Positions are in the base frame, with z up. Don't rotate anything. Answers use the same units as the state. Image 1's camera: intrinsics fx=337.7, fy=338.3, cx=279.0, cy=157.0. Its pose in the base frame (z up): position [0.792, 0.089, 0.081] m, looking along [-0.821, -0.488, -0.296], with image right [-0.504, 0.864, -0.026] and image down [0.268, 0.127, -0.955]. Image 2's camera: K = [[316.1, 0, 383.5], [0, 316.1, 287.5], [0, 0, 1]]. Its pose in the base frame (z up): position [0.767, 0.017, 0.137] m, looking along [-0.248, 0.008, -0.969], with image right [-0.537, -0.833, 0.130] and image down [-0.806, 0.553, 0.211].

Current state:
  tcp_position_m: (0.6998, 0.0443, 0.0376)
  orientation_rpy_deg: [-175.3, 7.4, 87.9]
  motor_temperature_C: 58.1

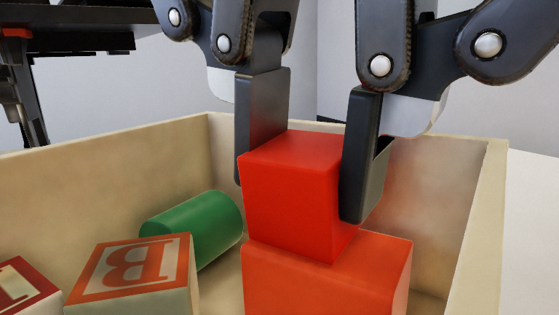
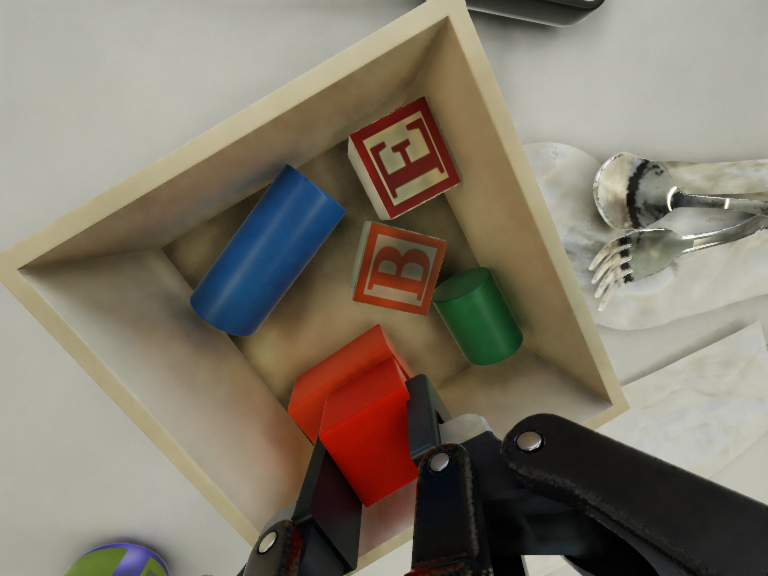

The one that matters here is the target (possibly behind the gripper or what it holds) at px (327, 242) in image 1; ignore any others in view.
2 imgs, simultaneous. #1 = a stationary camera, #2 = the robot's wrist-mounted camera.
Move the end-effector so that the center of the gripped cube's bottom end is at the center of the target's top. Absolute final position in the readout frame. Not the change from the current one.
(0.7028, 0.0517, 0.0358)

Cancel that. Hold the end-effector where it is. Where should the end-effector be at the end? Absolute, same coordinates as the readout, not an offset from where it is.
(0.6998, 0.0443, 0.0376)
